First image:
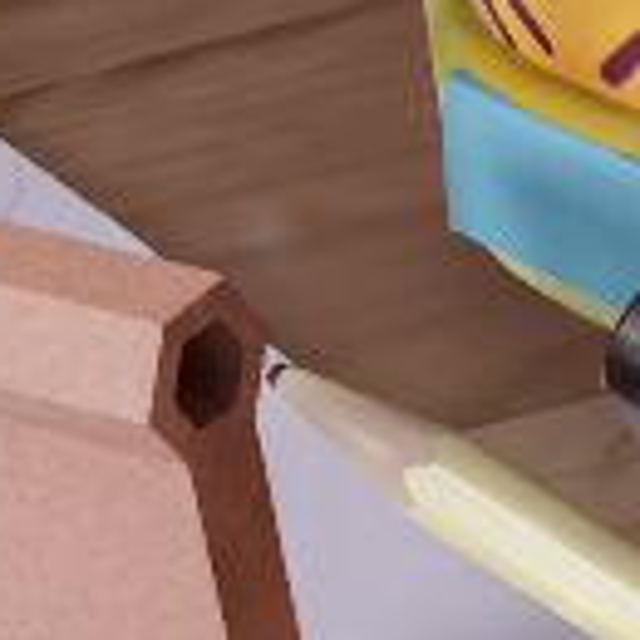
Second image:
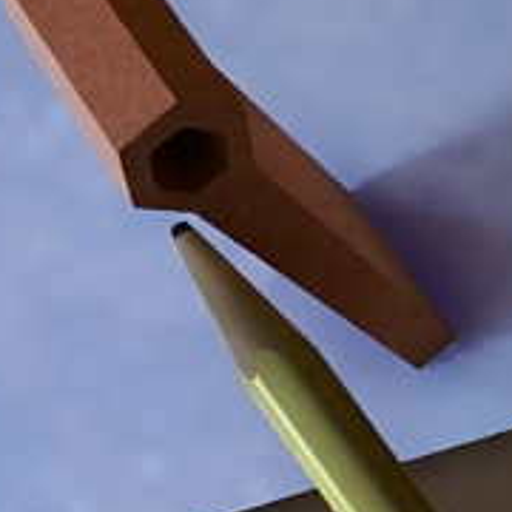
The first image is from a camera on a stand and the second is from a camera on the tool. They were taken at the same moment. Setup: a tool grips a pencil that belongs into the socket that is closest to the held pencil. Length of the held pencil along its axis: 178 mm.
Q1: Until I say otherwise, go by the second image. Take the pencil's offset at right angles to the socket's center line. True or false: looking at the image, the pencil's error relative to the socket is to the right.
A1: False

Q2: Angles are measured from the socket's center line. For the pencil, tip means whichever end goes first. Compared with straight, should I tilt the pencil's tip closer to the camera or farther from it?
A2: Farther from the camera.

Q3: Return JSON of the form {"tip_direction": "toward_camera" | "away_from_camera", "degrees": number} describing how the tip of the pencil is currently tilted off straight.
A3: {"tip_direction": "toward_camera", "degrees": 19}

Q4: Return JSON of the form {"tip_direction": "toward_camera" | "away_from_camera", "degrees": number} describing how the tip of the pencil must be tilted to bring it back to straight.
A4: {"tip_direction": "away_from_camera", "degrees": 19}

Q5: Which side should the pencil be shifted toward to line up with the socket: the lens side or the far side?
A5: the far side

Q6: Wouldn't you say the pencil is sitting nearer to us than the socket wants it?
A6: Yes

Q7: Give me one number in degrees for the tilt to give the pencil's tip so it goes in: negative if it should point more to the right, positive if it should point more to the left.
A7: -2°

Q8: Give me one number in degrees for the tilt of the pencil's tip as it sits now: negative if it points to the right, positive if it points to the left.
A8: +2°

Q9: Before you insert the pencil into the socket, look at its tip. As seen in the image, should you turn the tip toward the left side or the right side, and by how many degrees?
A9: The right side, 2 degrees
